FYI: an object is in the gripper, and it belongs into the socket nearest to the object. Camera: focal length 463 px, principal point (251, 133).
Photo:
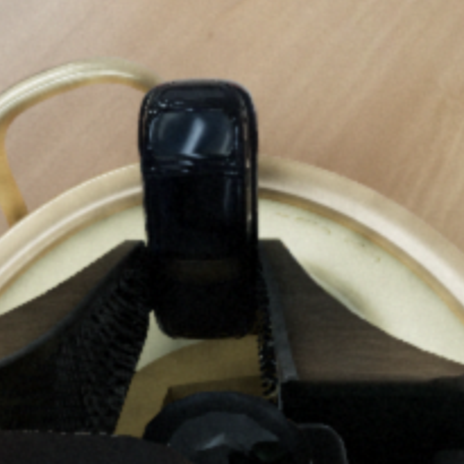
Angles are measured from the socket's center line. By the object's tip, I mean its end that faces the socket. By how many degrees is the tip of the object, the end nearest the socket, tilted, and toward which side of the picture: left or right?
5.6° to the left
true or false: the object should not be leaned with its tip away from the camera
true
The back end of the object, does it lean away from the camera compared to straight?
No
